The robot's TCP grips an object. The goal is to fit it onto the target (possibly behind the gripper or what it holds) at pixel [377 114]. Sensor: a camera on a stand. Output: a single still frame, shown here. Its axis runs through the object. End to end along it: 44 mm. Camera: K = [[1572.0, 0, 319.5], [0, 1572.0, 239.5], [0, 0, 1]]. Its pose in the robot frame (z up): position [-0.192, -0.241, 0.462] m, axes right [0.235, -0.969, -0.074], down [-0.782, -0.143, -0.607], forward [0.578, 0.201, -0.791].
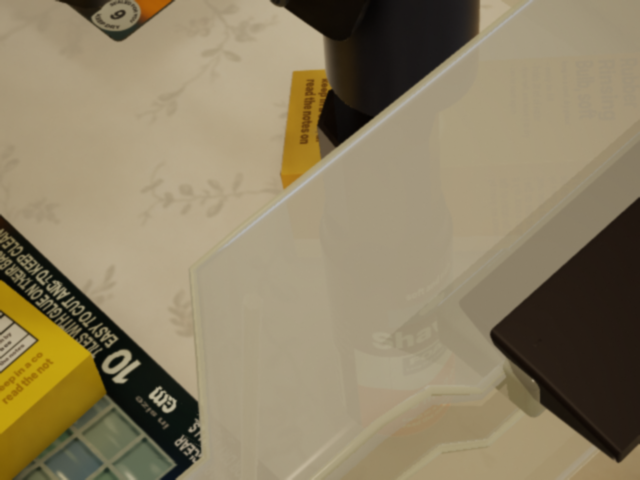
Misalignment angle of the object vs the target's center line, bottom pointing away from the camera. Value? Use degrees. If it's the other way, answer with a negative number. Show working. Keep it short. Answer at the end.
If it were straight, the object would be seen about 44° from end-on
It's seen about 44° from end-on
Its top leans 44 - 44 = 0°
Final answer: 0

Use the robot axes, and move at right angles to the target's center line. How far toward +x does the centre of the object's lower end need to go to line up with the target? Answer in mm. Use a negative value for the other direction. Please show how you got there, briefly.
Move to the right ≈ -6.3 mm, along [0.25, -0.97, 0.00]
Move further from the camera ≈ 2.5 mm, along [0.97, 0.25, 0.00]
x: -6.3 × 0.25 + 2.5 × 0.97 = 0.8 mm
Final answer: 0.8

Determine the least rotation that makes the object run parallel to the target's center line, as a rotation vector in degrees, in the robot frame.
[-1, -1, 0]

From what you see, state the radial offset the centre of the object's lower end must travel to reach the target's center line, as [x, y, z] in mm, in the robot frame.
[0.8, 6.7, 0.0]

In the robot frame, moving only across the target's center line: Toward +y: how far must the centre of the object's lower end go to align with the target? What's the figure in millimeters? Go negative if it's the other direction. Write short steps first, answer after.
Move to the right ≈ -6.3 mm, along [0.25, -0.97, 0.00]
Move further from the camera ≈ 2.5 mm, along [0.97, 0.25, 0.00]
y: -6.3 × -0.97 + 2.5 × 0.25 = 6.7 mm
Final answer: 6.7

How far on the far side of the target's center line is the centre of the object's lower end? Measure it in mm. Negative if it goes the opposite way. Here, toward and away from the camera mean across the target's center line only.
-2.5
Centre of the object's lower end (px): [401, 63]
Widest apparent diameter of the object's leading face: 154 px
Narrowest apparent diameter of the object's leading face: 110 px
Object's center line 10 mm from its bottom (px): [400, 31]
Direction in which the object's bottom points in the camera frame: [0.06, 0.62, 0.79]
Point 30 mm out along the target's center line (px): [371, 23]
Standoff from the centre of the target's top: 19.5 mm
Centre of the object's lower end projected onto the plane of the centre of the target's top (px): [404, 121]
